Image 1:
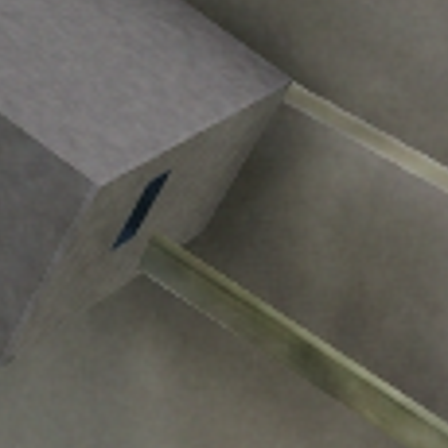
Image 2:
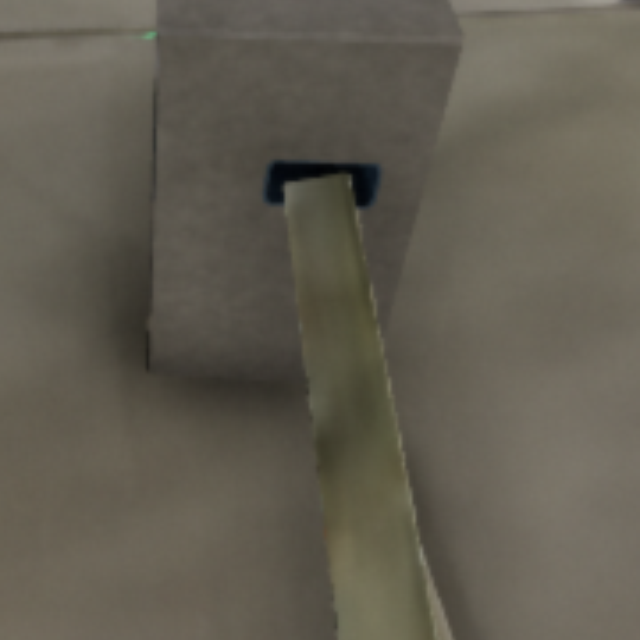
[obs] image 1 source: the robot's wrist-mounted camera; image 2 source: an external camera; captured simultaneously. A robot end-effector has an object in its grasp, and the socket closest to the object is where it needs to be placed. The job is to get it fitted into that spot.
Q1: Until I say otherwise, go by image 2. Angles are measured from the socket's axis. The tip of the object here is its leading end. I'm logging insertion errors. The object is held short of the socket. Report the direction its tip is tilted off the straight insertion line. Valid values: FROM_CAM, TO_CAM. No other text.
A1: TO_CAM
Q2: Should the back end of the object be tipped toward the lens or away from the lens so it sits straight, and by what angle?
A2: Toward the lens, 5°
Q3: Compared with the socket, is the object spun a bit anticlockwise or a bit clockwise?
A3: anticlockwise
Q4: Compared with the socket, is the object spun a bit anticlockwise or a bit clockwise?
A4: anticlockwise
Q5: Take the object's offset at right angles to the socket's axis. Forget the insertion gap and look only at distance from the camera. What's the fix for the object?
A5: Move it away from the camera.
